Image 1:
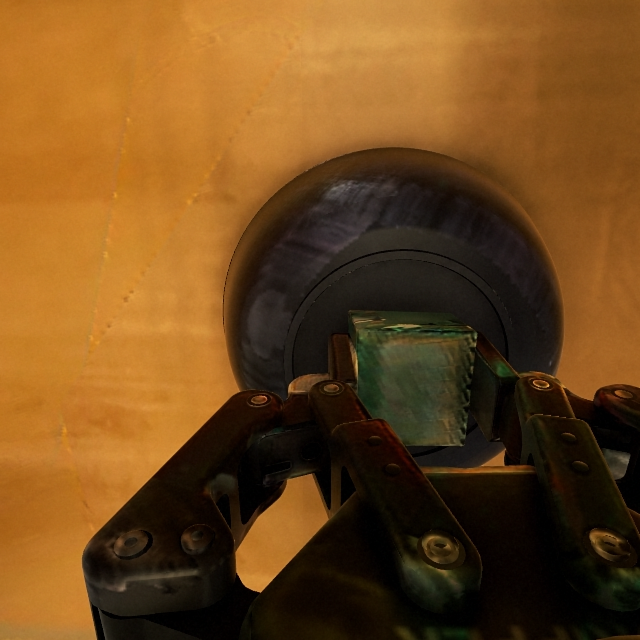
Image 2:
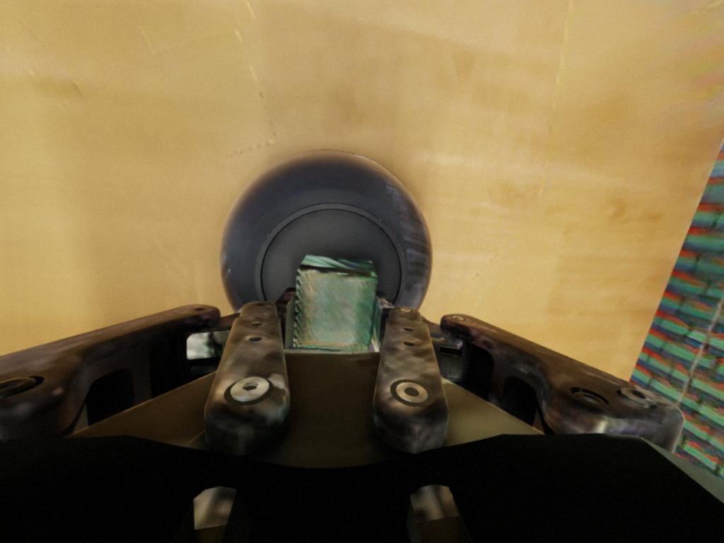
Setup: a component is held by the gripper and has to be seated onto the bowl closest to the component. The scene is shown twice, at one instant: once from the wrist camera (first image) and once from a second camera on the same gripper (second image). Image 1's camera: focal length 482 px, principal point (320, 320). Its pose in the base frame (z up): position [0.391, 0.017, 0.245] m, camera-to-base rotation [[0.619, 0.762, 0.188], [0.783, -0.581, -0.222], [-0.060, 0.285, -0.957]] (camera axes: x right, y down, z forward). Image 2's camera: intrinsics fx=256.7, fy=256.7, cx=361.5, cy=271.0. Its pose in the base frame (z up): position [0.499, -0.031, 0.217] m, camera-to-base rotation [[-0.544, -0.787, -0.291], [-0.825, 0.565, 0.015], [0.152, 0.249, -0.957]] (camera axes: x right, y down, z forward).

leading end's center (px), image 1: (396, 362)
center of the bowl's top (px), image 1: (395, 364)
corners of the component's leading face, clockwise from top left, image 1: (348, 309), (451, 311), (441, 411), (344, 410)
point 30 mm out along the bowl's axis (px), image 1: (402, 397)
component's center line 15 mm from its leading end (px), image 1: (404, 377)
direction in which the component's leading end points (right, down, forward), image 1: [-0.02, -0.26, 0.97]
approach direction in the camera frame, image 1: [0.06, -0.28, 0.96]
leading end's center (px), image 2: (337, 291)
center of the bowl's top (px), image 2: (335, 278)
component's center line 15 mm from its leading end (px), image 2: (336, 301)
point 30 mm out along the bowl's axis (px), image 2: (338, 295)
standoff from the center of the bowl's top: 9.9 mm
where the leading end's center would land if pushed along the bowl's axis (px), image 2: (336, 286)
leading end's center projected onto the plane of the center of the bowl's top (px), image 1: (394, 352)

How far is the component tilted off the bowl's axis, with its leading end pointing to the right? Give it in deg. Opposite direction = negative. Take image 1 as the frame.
-5

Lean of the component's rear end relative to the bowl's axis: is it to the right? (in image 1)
yes

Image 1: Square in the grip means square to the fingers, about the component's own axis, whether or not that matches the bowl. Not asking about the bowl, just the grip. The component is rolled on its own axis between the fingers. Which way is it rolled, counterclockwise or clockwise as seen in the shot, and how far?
Clockwise, 2°

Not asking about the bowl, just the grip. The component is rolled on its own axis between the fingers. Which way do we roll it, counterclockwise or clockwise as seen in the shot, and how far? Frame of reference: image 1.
Counterclockwise, 2°

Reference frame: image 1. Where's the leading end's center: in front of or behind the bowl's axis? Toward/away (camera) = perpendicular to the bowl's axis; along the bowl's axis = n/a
in front

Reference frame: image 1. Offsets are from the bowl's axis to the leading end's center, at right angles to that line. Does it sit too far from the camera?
No.
